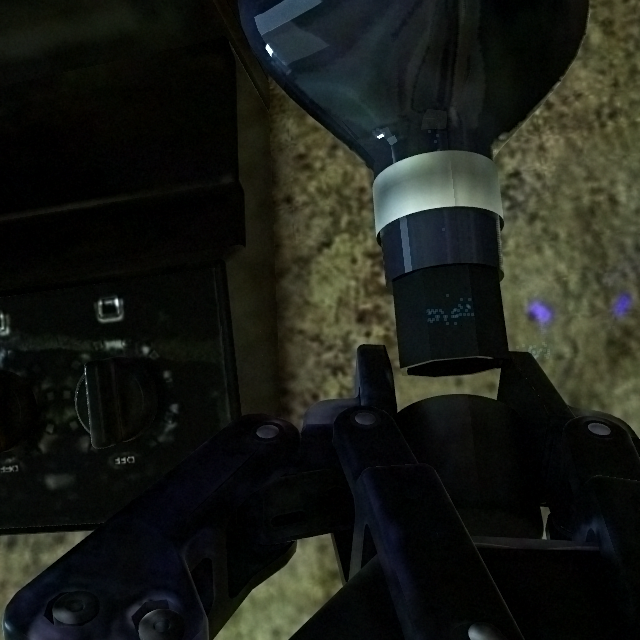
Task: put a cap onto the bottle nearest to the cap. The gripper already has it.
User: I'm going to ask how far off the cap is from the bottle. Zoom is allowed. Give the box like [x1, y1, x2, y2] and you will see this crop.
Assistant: [330, 310, 610, 590]
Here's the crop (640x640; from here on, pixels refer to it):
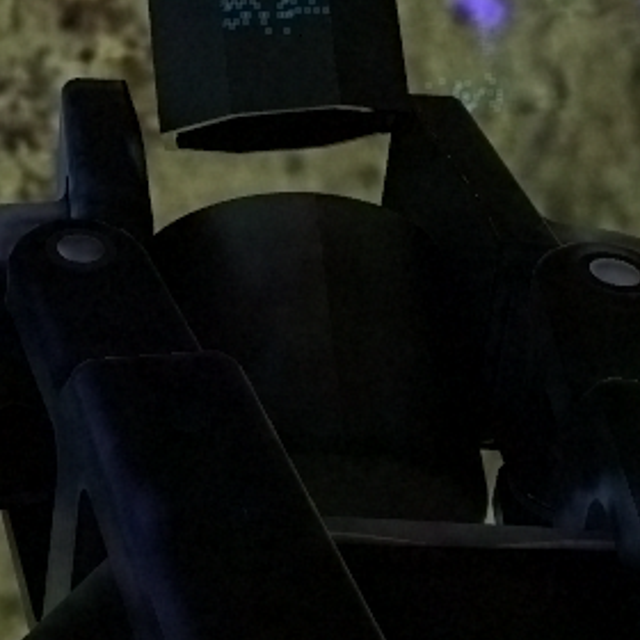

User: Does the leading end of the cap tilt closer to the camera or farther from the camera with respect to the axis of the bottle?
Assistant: farther

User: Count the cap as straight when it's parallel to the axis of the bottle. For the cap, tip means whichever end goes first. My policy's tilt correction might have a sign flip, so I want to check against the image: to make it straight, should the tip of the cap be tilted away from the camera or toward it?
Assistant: The tip should be tilted toward the camera.
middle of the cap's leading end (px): (282,285)
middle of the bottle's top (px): (282,132)
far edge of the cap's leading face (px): (291,366)
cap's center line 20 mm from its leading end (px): (301,468)
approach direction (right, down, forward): [-0.06, -0.96, 0.26]
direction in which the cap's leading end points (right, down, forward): [0.05, -0.73, 0.68]
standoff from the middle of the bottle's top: 15.6 mm
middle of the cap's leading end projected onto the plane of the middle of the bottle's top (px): (266,134)
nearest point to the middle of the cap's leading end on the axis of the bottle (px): (299,283)
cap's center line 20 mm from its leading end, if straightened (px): (304,490)
